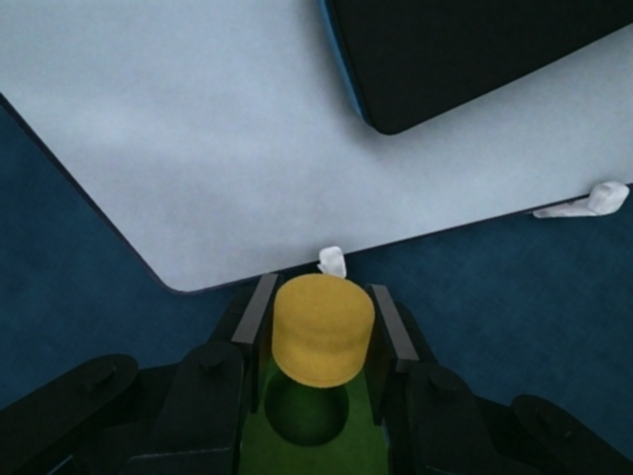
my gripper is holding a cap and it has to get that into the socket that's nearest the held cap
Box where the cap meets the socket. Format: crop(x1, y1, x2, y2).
crop(180, 235, 420, 475)
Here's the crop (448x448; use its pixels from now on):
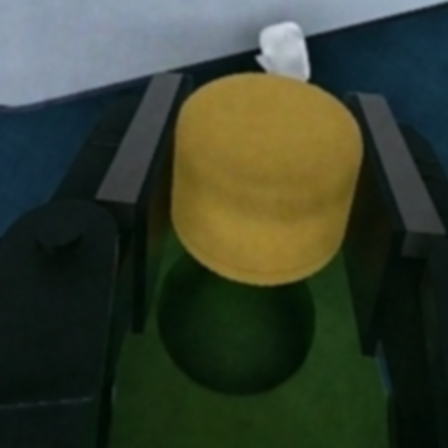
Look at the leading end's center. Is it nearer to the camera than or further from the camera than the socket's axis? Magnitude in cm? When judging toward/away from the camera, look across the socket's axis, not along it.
nearer, 0.3 cm
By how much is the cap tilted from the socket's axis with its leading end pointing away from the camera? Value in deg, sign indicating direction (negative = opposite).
0
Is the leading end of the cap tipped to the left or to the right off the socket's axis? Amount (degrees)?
right, 2°
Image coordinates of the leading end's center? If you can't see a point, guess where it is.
(258, 205)
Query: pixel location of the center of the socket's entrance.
(237, 305)
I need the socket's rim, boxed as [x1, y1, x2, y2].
[156, 237, 315, 395]
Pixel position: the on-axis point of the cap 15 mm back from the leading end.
(268, 139)
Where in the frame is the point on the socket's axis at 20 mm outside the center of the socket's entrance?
(249, 239)
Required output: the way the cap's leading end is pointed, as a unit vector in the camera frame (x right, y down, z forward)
[-0.10, 0.90, 0.43]
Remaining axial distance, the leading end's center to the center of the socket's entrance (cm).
3.3 cm
